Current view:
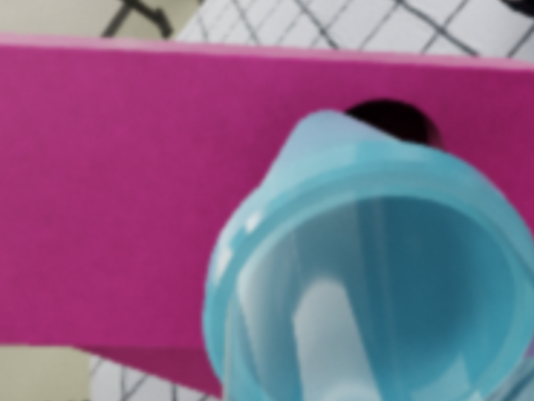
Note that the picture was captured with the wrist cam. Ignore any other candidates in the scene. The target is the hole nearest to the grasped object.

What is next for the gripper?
Tilt the grasped object's rear end 6° left and 11° up in the image, pivoting on its leading end. Shift the grasped object 9.3 mm right and 3.7 mm down in the image. Then guide it straight in.
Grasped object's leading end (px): x=325, y=143
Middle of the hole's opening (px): x=382, y=163
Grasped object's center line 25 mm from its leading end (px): x=348, y=217
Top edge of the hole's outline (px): x=383, y=98
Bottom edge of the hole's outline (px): x=382, y=224
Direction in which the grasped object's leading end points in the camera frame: [-0.15, -0.41, 0.90]

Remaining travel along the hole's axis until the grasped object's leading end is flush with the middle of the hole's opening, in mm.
Unclear from nearly end-on: roughly 0 to 5 mm. A look from the side would settle it.
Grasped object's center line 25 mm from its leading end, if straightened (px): x=327, y=182
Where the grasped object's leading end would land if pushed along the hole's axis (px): x=325, y=141
